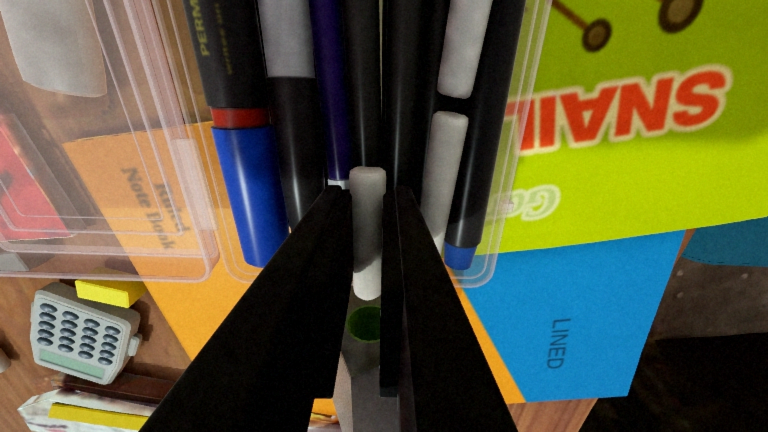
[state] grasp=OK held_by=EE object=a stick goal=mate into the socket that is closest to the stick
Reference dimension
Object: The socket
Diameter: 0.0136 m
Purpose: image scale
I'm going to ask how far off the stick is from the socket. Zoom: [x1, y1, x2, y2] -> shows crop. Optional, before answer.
[250, 200, 460, 410]
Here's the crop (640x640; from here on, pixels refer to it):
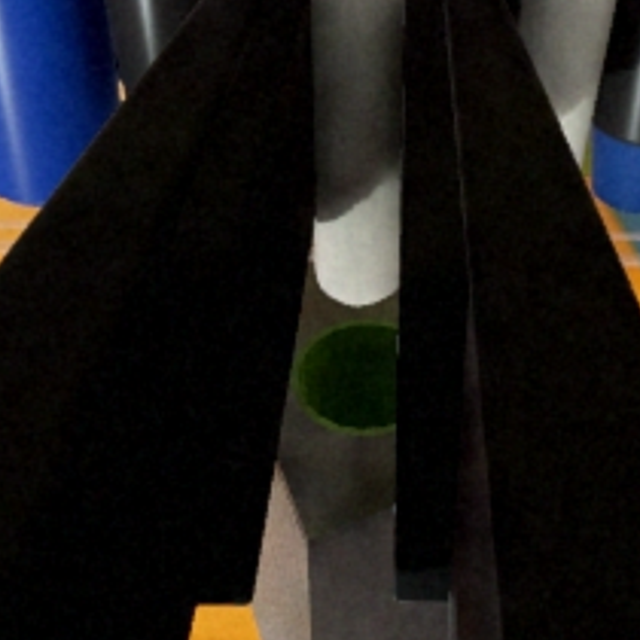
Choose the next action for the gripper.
Tilt the stick's rear end 4 degrees toward the viewer, pivoting on its leading end. Then slide it straight in.
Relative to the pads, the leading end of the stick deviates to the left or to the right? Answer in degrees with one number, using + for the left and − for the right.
0
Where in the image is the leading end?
(360, 282)
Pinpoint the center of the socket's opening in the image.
(366, 372)
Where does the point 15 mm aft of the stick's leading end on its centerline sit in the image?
(360, 142)
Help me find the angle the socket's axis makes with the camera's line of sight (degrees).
44
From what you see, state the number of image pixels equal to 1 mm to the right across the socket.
10.0
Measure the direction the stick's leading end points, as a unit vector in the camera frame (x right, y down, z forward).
[-0.02, 0.93, 0.37]
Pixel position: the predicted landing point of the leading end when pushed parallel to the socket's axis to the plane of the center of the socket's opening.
(360, 369)
